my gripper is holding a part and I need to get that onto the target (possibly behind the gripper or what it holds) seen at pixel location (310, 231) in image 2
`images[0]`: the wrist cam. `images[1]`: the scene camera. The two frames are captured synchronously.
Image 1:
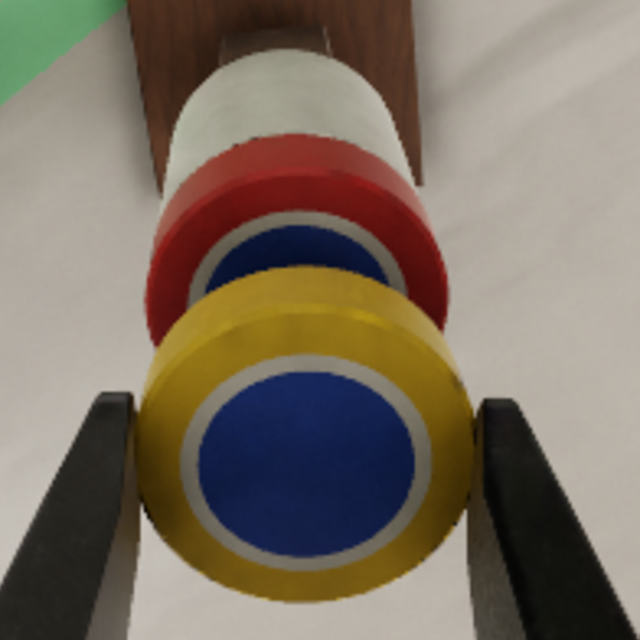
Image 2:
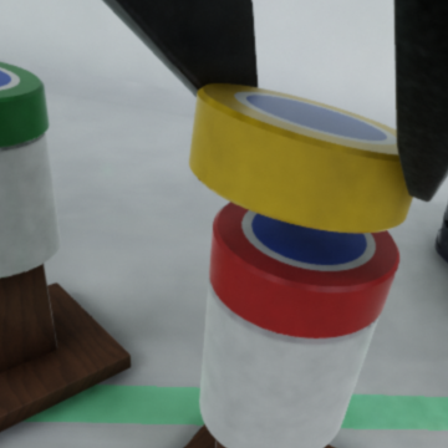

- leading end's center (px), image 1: (303, 415)
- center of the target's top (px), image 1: (298, 311)
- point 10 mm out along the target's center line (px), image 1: (301, 351)
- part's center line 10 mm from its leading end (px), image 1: (305, 455)
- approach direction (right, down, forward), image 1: [-0.06, -0.52, 0.85]
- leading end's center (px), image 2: (302, 187)
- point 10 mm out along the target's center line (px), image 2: (319, 189)
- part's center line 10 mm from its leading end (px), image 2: (314, 133)
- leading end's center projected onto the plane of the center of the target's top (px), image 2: (291, 244)
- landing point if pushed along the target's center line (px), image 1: (299, 360)

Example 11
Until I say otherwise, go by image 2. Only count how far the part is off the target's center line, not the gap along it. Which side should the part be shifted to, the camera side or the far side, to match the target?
The far side, 7 mm.

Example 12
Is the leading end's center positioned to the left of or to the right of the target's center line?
left

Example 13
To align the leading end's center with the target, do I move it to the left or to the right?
right

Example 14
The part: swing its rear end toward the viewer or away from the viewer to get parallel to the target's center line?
toward

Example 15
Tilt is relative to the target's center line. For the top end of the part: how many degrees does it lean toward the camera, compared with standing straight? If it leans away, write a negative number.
-7°

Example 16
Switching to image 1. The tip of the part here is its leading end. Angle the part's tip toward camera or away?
toward

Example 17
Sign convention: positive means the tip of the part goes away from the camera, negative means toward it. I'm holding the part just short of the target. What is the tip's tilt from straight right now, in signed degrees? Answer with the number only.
7
